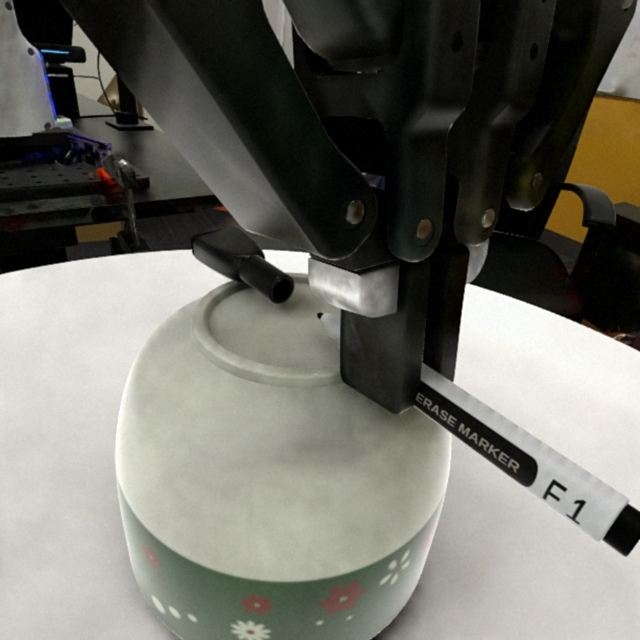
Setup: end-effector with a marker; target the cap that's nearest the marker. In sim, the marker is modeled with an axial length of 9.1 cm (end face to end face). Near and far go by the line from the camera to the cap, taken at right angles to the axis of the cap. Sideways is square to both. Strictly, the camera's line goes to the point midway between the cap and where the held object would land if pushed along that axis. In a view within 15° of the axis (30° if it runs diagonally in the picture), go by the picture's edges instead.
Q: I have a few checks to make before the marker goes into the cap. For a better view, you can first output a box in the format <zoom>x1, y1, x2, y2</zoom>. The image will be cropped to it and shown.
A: <zoom>240, 240, 340, 340</zoom>
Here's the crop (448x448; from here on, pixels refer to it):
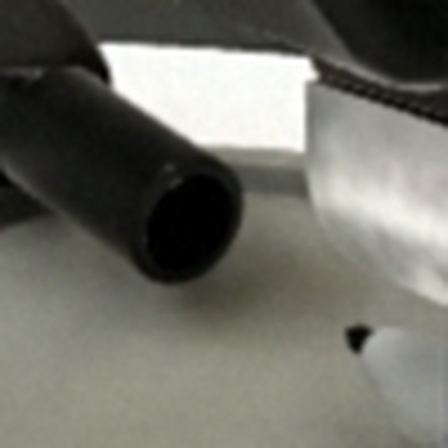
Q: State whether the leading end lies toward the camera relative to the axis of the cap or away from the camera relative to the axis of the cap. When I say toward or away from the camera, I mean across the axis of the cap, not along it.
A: away
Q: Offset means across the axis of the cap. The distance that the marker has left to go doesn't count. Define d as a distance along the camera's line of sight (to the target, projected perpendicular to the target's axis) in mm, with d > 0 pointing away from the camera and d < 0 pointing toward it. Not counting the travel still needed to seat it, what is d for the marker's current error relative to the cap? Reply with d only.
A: 3
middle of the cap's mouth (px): (189, 223)
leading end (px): (344, 327)
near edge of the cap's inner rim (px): (158, 201)
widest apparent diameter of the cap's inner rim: 103 px
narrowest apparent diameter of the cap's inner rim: 74 px
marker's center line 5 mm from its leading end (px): (391, 360)
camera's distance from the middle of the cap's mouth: 14.8 cm
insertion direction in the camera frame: [-0.63, -0.44, 0.64]
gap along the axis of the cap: 15 mm
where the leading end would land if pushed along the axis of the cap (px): (211, 235)
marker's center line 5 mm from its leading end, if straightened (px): (391, 360)
